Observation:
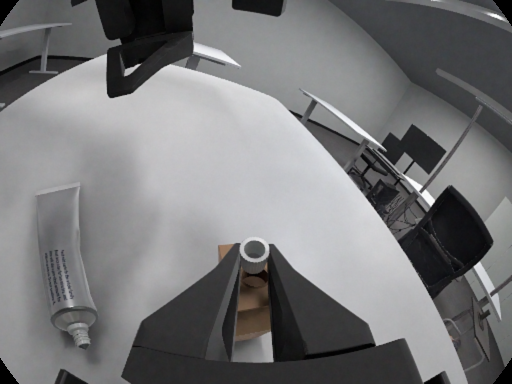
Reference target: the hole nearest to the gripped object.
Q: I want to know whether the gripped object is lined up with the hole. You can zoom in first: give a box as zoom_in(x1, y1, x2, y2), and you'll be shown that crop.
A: zoom_in(200, 220, 300, 320)
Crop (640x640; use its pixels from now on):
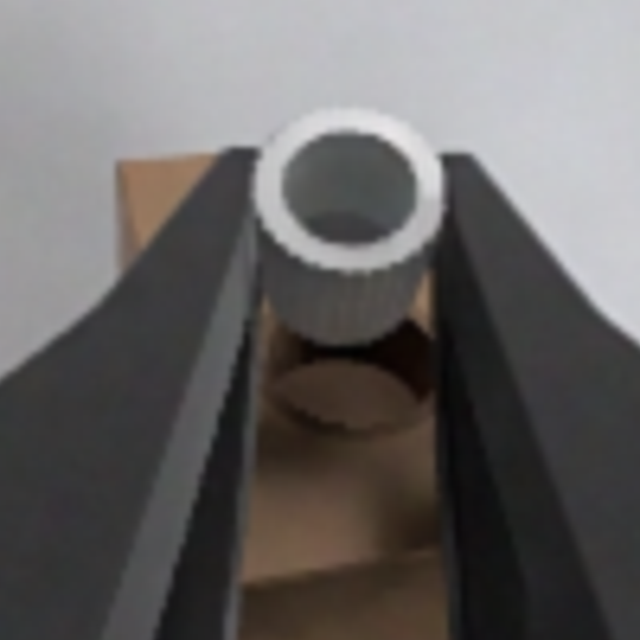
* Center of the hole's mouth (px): (352, 359)
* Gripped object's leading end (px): (339, 278)
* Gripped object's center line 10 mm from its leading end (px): (345, 224)
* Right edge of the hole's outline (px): (439, 369)
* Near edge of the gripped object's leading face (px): (329, 349)
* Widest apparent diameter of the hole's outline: 174 px
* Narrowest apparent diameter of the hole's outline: 127 px
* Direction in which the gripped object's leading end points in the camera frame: [-0.07, 0.73, 0.68]
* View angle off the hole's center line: 42°

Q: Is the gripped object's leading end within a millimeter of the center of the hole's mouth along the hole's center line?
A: No
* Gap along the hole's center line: 10.4 mm
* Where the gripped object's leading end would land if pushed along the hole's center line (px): (329, 354)

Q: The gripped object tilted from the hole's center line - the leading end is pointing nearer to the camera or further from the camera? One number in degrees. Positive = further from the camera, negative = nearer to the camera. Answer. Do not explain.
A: 17

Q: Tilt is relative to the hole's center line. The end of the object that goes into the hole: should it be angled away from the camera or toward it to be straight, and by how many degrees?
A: Toward the camera, 17°

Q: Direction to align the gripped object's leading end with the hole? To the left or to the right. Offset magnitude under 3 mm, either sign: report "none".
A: none

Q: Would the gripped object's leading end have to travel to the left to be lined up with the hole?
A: No
